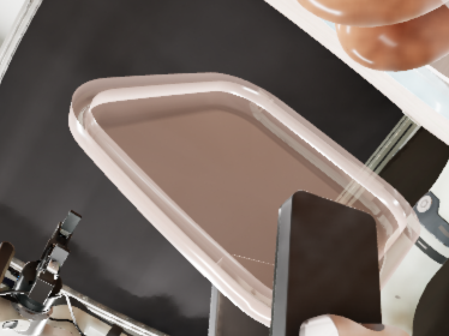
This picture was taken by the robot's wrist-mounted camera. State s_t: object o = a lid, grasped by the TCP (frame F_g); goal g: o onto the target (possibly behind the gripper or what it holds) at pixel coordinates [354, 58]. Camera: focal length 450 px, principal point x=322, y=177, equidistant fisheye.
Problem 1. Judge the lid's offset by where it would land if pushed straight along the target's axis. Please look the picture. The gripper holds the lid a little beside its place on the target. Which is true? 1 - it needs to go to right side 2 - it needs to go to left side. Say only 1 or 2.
1
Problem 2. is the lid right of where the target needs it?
no
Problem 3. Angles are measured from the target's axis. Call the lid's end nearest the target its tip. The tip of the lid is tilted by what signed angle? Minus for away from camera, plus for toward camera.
+13°
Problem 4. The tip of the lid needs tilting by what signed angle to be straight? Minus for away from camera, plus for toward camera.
-13°
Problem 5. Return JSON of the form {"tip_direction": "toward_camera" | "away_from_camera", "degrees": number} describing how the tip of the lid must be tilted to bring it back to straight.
{"tip_direction": "away_from_camera", "degrees": 13}
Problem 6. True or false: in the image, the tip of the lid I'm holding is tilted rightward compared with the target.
False
